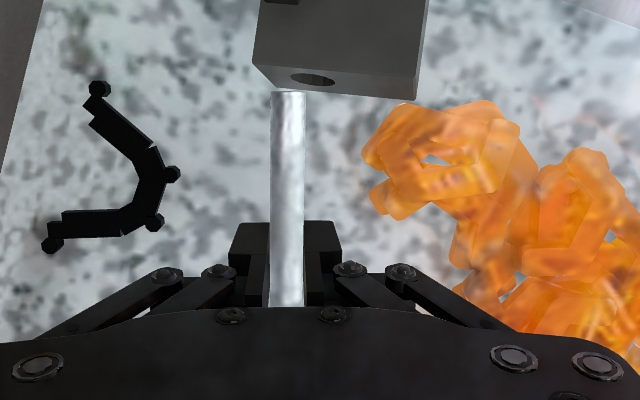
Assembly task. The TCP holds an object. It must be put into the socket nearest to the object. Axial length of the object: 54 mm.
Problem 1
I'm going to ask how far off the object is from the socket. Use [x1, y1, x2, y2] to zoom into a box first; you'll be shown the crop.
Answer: [190, 40, 410, 260]
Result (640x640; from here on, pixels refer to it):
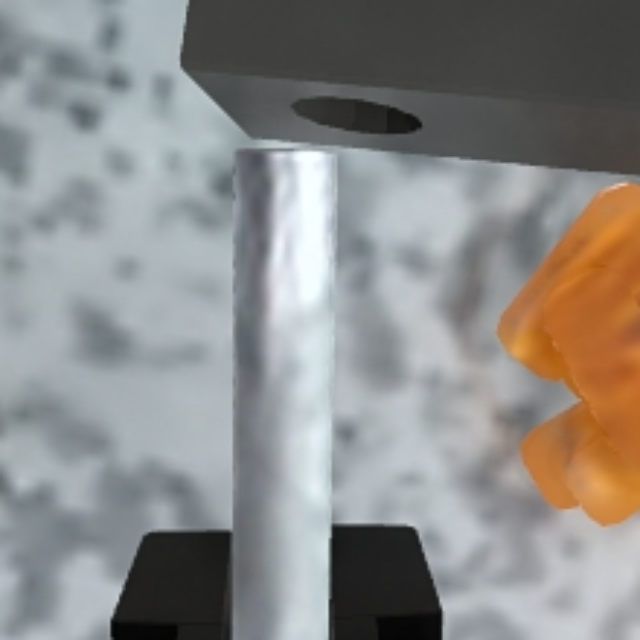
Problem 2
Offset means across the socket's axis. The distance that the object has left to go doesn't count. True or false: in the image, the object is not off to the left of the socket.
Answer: False
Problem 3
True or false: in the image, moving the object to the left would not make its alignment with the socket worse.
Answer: False
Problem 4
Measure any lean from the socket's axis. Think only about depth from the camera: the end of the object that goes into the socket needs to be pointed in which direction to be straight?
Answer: Away from the camera
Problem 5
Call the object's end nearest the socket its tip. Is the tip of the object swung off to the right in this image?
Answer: No.
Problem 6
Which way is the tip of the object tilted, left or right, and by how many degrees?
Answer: Left, 7 degrees
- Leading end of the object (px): (286, 151)
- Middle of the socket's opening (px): (356, 116)
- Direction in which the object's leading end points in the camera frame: [0.03, -0.97, -0.24]
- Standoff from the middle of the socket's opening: 3.5 mm
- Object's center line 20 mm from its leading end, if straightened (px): (249, 408)
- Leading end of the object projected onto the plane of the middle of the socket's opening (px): (292, 107)
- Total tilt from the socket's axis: 17 deg
